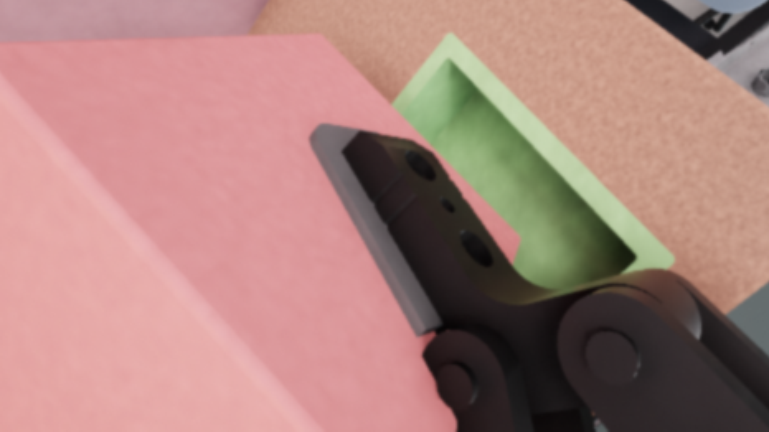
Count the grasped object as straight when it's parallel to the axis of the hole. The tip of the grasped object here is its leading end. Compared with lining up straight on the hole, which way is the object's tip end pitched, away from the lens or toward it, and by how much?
Away from the lens, 14°
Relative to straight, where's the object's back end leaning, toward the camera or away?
It's leaning toward the camera.
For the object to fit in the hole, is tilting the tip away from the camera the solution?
No
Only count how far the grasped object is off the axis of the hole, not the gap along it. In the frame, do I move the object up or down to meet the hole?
down
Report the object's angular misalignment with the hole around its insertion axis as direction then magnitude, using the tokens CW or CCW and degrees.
CW 4
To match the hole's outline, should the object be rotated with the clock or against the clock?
against
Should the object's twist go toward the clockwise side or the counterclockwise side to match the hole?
counterclockwise
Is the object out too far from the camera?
Yes
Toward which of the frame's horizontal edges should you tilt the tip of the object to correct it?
Toward the bottom edge
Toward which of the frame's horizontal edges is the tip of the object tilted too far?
Toward the top edge
